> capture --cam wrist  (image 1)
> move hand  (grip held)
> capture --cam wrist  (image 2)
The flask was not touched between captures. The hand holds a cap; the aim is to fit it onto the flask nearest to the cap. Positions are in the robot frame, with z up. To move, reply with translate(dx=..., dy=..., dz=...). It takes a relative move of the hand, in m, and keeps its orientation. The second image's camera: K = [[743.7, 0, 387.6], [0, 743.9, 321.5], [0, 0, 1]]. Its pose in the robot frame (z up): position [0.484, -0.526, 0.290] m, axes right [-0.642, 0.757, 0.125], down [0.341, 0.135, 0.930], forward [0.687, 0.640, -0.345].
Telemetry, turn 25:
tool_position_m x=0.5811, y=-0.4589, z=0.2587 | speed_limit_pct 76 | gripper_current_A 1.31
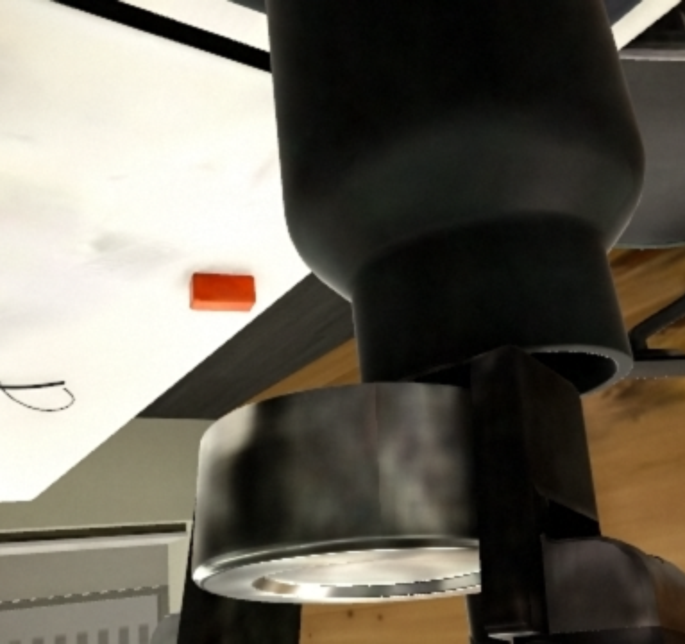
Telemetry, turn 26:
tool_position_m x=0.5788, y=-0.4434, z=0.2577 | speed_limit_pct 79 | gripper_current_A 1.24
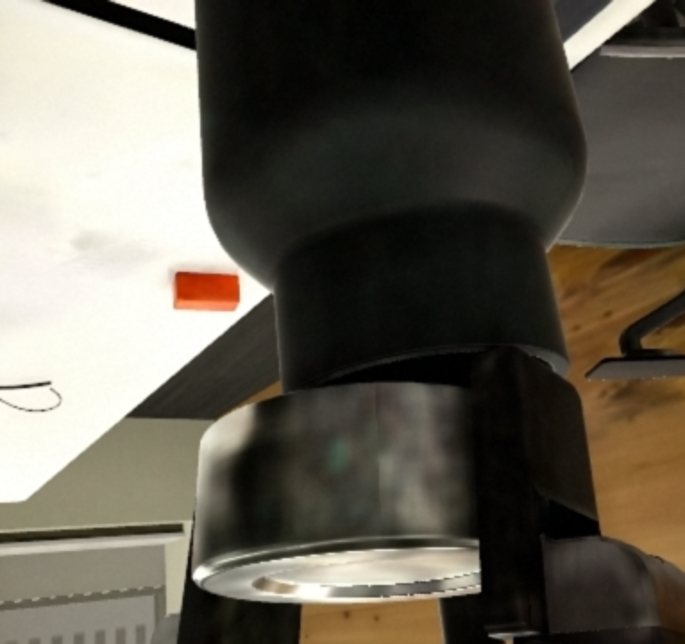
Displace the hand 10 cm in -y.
translate(dx=0.0000, dy=-0.1000, dz=0.0000)
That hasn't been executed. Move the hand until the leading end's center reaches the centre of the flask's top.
translate(dx=-0.0079, dy=0.0064, dz=-0.0071)
